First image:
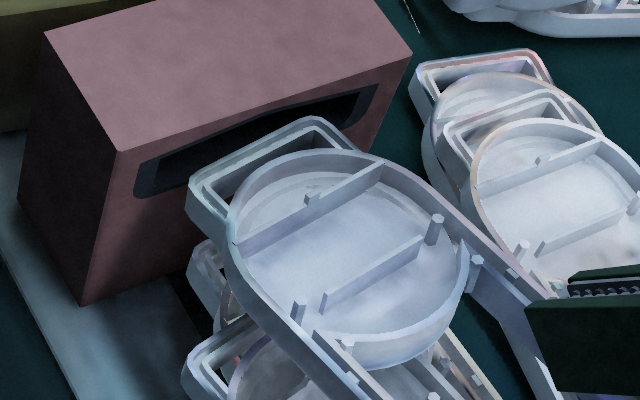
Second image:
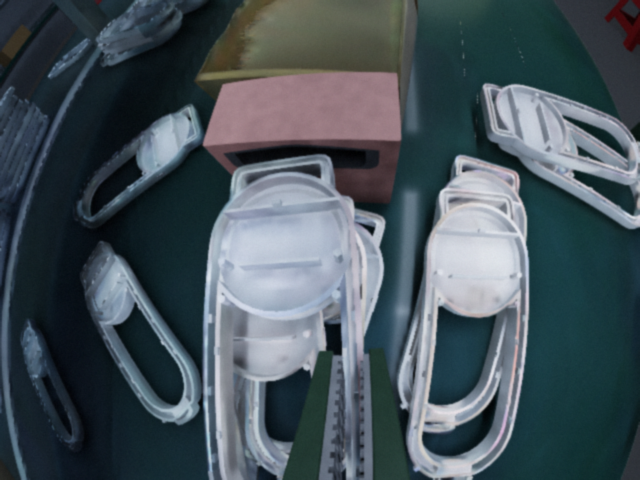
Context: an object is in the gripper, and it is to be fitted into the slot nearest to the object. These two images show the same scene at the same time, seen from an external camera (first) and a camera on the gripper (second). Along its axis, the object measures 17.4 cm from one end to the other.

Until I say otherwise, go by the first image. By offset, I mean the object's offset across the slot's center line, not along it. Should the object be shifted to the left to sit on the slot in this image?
No
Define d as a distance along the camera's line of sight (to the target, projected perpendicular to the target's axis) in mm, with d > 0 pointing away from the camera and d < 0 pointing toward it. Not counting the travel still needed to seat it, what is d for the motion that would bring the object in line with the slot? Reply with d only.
4.0
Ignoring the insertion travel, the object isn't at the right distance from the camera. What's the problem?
It's too close to the camera.
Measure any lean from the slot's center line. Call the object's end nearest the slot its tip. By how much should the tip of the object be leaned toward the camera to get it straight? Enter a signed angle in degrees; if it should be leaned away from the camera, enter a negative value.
2°
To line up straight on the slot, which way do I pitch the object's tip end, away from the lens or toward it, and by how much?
Toward the lens, 2°
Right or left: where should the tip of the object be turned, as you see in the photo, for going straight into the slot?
right
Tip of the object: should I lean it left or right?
Right.
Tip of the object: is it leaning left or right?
Left.
